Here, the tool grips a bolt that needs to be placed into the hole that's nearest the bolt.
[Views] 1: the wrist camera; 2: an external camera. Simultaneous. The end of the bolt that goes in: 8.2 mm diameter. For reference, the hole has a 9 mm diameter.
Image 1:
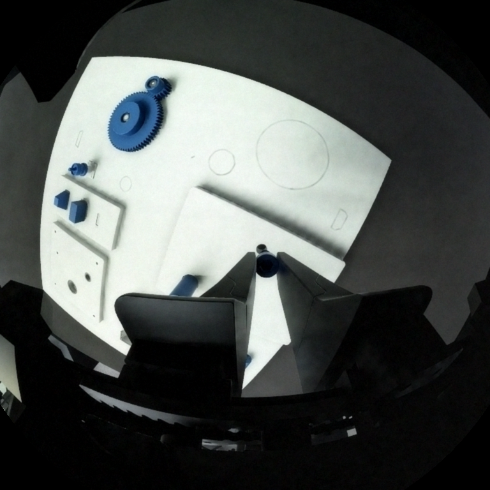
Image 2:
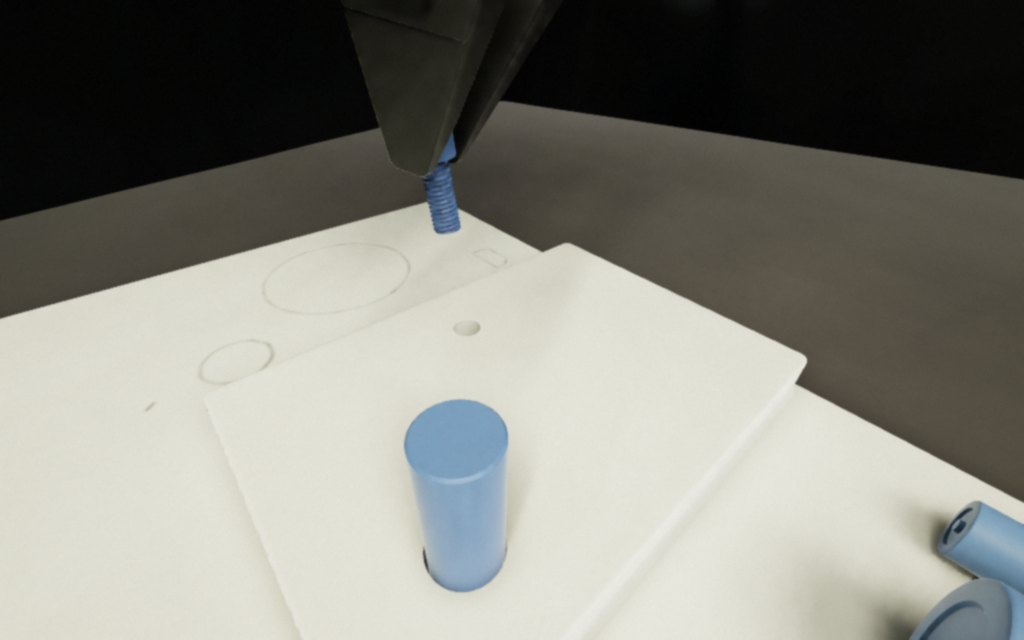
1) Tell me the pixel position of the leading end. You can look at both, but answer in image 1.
x=265, y=256

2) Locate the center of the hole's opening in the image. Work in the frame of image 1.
x=261, y=249

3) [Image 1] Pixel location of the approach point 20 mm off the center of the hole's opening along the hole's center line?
x=262, y=257

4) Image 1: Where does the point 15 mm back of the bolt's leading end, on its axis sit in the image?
x=265, y=260

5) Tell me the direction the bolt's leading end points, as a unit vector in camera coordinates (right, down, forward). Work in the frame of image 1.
[0.07, -0.13, 0.99]

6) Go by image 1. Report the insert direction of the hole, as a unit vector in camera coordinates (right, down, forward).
[0.07, -0.27, 0.96]

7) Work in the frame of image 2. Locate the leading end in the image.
x=447, y=228

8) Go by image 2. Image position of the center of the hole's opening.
x=466, y=327

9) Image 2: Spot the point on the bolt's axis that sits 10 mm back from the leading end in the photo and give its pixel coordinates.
x=440, y=195

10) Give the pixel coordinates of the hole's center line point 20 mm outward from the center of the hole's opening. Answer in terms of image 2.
x=464, y=276

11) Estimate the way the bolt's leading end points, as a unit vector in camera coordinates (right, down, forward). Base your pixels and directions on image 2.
[0.11, 0.83, 0.55]

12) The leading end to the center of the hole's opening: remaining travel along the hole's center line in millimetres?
34.2 mm

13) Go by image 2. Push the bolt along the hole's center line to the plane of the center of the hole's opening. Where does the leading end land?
x=454, y=320

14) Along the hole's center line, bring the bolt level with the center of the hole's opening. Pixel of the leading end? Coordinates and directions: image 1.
x=263, y=242

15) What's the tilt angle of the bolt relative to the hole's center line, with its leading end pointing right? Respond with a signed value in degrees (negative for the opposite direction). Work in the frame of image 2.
7

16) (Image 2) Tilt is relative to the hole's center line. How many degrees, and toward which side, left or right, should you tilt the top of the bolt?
7 degrees, right

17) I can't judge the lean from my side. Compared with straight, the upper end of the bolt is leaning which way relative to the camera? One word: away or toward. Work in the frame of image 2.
away

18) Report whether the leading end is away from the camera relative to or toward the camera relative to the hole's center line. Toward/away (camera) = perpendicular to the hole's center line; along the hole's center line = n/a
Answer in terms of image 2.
away

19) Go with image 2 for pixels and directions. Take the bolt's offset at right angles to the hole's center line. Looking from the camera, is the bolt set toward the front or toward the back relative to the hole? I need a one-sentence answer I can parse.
It is set toward the back.

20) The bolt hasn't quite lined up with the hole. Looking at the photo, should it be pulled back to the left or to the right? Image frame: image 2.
It should be pulled back to the right.
